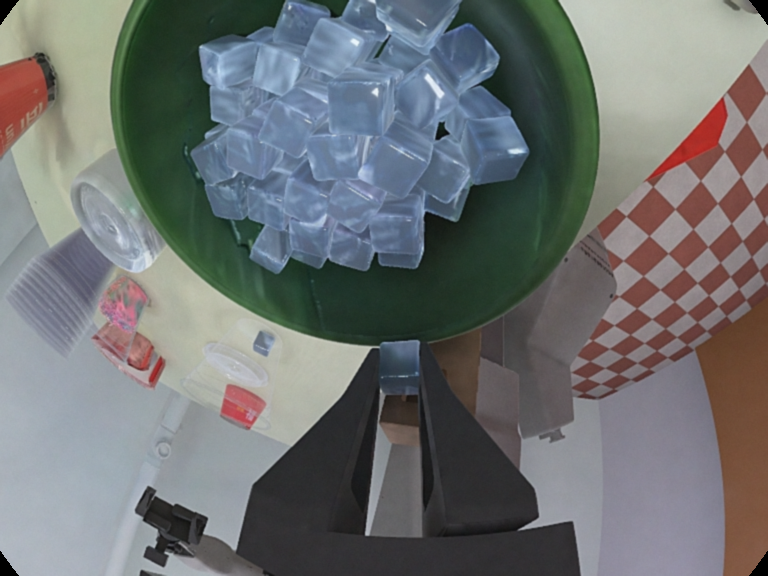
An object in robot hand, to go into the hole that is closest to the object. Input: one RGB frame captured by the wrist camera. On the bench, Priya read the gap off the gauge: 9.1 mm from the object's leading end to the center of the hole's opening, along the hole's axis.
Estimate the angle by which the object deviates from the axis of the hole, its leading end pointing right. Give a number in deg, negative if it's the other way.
+2
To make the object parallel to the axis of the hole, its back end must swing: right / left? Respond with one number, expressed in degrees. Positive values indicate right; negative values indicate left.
+2
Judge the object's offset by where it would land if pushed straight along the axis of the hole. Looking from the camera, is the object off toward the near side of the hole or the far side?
Far side
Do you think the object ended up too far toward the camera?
No
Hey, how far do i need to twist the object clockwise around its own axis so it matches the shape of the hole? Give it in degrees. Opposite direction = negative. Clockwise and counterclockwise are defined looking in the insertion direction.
+9
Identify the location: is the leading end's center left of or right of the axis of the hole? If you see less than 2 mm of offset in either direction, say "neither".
left
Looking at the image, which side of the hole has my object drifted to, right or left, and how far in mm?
Left, 8 mm
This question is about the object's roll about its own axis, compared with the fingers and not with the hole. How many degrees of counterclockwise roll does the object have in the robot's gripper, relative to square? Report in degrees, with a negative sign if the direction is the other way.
-1
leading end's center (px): (404, 377)
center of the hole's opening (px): (425, 385)
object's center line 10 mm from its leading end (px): (401, 367)
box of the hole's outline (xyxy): [400, 365, 448, 405]
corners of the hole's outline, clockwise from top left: (408, 365), (448, 369), (443, 405), (400, 401)
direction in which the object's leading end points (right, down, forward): [0.20, 0.67, 0.72]
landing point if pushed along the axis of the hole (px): (407, 386)
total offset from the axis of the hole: 8 mm
